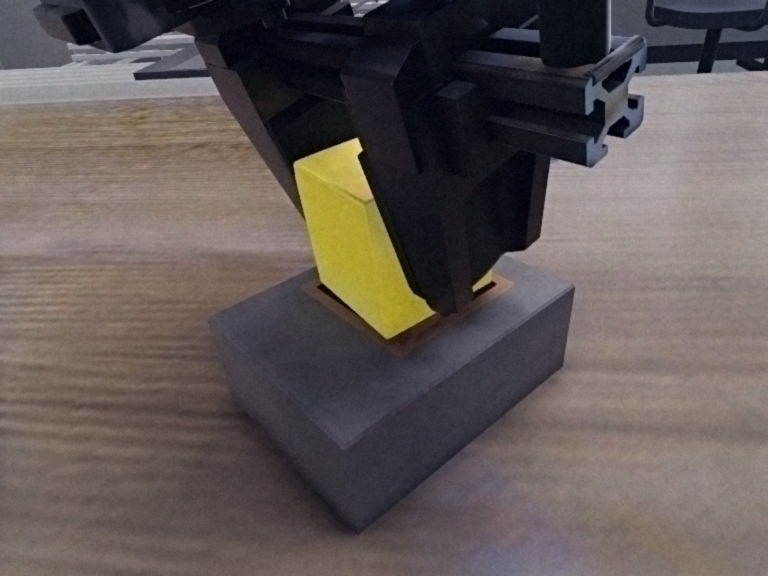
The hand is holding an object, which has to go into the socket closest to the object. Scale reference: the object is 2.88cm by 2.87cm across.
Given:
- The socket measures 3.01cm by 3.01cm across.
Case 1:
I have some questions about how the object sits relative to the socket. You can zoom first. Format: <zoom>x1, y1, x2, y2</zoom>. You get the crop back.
<zoom>230, 140, 560, 470</zoom>
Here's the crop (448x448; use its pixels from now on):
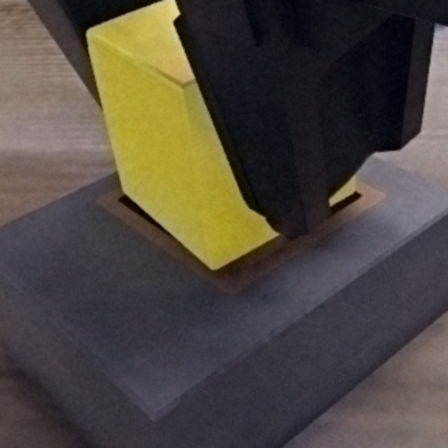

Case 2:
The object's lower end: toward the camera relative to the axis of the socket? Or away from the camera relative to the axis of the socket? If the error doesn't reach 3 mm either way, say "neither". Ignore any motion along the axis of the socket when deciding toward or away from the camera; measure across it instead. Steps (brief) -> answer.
Leading end at (235, 193), socket at (237, 197)
Gap along the axis ≈ 1.2 mm
Pushed straight in, it lands at (235, 199)
Its miss has a component of 1.8 px toward the camera
Scale that way ≈ 3.26 px/mm
Offset = 1.8 / 3.26 = 0.6 mm
=> neither

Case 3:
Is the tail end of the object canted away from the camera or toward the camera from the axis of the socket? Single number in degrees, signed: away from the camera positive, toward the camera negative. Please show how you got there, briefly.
If it were straight, the object would be seen about 57° from end-on
It's seen about 55° from end-on
Its tail end leans 57 - 55 = 2° toward the camera, so its leading end points away from the camera
=> -2

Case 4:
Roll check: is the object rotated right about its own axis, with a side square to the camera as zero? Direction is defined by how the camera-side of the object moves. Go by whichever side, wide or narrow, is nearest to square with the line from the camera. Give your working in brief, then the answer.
Across its leading end, its midline runs from (163, 230) to (300, 159)
Square to the camera, that would run from (151, 204) to (319, 182)
So it's rolled about 31° right
=> Yes

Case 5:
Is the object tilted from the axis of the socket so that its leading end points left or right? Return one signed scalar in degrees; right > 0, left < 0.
+4

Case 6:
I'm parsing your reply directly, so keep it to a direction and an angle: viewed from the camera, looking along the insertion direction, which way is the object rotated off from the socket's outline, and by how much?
clockwise 7°

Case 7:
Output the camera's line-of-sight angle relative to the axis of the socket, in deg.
56

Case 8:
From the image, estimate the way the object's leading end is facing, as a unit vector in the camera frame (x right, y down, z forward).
[0.13, 0.80, 0.58]
